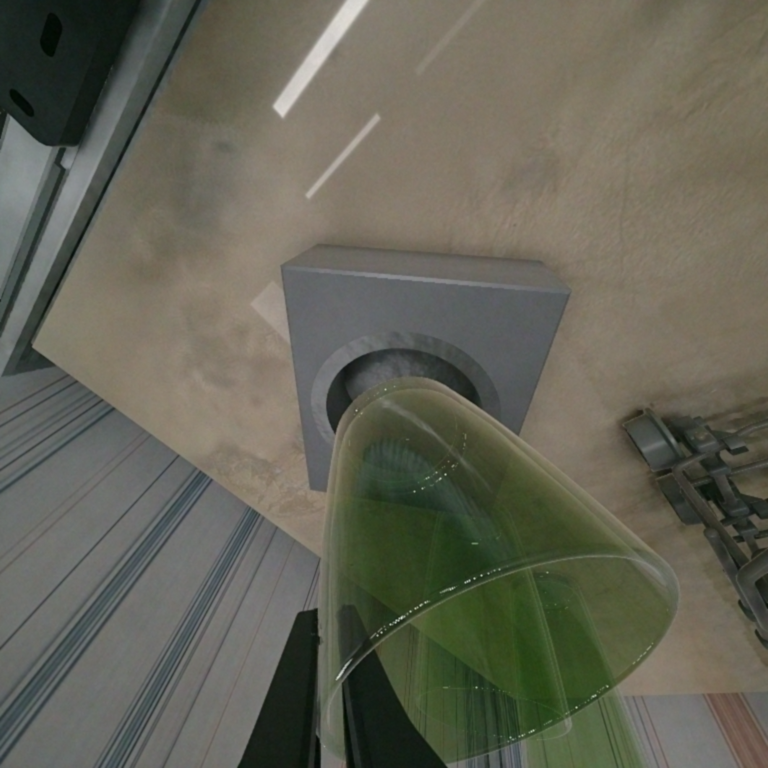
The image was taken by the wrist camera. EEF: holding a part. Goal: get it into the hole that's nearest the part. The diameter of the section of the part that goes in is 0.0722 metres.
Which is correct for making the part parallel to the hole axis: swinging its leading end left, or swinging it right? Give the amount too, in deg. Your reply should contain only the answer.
right, 20°
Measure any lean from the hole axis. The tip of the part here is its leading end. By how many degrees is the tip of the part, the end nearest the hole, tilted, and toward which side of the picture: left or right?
20° to the left
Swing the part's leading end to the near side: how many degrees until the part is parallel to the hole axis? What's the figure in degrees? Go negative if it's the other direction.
9
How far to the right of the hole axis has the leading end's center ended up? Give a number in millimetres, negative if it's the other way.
1.5
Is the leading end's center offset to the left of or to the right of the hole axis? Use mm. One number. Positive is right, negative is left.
1.5
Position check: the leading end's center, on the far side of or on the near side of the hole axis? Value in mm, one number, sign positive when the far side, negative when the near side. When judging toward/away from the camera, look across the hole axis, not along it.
0.0
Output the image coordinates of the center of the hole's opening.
(401, 418)
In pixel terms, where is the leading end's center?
(402, 436)
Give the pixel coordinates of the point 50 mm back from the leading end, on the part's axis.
(441, 523)
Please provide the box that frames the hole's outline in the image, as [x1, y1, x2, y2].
[325, 348, 483, 473]
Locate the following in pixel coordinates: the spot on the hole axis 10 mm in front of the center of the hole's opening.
(399, 432)
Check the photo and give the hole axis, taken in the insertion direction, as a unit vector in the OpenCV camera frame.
[0.16, -0.54, 0.82]
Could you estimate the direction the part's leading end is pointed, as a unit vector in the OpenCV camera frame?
[-0.21, -0.43, 0.88]
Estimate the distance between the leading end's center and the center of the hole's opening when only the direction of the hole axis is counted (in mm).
12.3 mm
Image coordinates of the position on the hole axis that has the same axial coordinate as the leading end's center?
(398, 435)
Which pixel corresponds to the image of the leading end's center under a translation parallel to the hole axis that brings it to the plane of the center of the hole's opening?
(404, 419)
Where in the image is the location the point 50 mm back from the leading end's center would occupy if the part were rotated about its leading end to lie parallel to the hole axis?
(385, 536)
